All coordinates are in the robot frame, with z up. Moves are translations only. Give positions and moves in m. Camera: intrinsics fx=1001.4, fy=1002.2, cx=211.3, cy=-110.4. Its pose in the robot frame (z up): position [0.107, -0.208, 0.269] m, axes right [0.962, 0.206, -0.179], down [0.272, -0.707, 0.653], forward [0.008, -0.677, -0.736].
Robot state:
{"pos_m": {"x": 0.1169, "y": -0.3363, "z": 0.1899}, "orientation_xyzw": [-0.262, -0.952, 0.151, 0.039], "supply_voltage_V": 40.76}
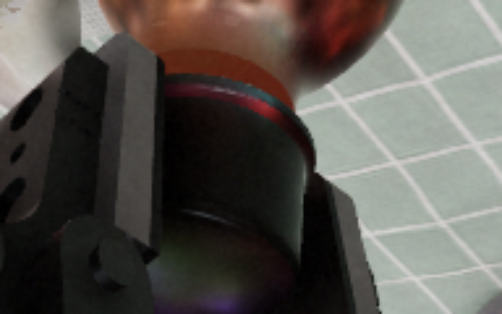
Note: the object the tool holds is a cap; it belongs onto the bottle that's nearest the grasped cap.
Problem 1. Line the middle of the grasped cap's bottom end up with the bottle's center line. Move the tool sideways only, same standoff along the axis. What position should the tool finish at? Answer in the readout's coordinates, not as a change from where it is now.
{"x": 0.1166, "y": -0.3367, "z": 0.1899}

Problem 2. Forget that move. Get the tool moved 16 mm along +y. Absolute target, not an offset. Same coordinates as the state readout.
{"x": 0.1169, "y": -0.3203, "z": 0.1899}
